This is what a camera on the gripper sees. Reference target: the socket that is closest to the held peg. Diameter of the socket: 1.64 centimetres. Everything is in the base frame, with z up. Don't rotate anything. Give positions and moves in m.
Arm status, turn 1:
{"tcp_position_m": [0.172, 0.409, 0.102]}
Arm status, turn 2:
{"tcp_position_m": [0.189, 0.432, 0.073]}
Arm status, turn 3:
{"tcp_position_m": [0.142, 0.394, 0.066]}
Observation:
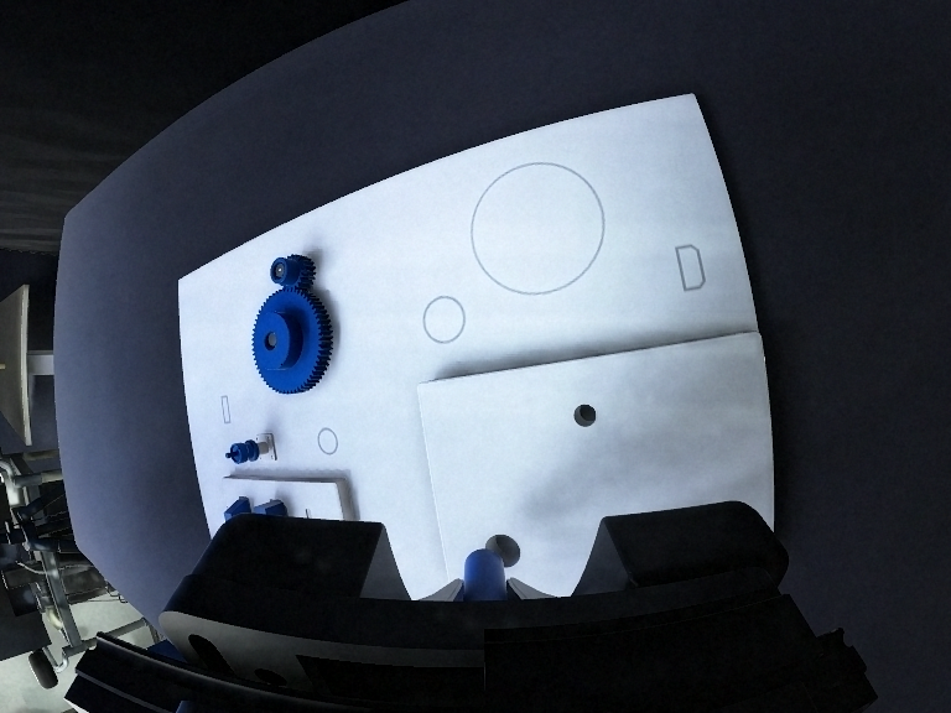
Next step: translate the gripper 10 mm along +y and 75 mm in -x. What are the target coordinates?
[0.067, 0.404, 0.066]
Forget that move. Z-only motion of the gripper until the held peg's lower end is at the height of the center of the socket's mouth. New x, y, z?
[0.142, 0.394, 0.044]
